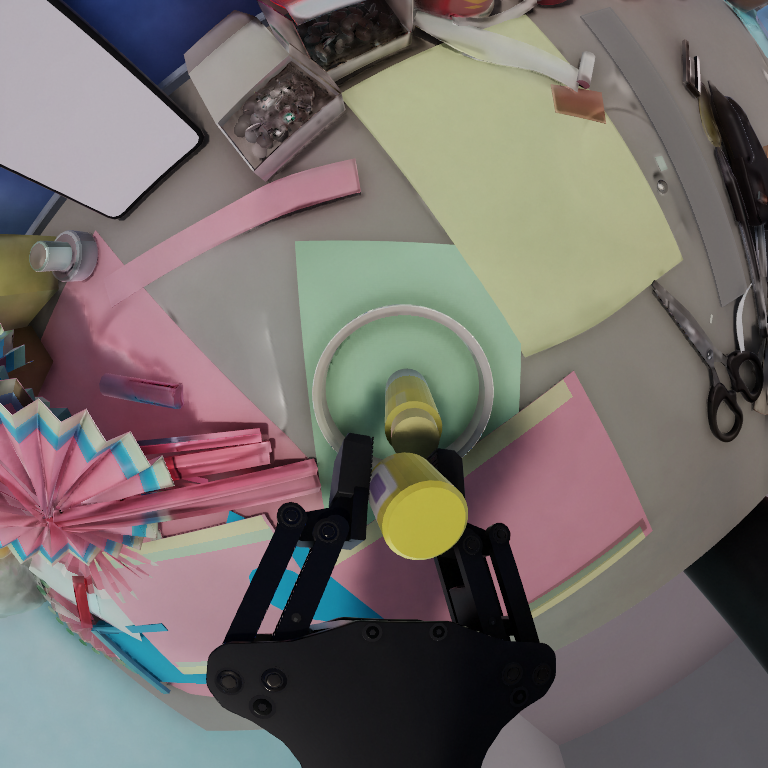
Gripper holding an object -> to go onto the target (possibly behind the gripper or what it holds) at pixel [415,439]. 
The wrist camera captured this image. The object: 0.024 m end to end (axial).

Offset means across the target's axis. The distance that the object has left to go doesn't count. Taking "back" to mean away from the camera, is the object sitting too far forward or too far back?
too far back
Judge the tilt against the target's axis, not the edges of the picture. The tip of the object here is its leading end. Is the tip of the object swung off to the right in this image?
No.
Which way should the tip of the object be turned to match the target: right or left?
Right
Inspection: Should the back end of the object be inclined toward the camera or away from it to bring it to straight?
The back end should be inclined 7° away from the camera.
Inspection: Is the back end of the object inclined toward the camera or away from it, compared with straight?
The back end is inclined 7° toward the camera.
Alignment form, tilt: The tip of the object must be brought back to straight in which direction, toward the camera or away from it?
The tip must be brought back 7° toward the camera.
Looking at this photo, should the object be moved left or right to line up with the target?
It should be moved right.
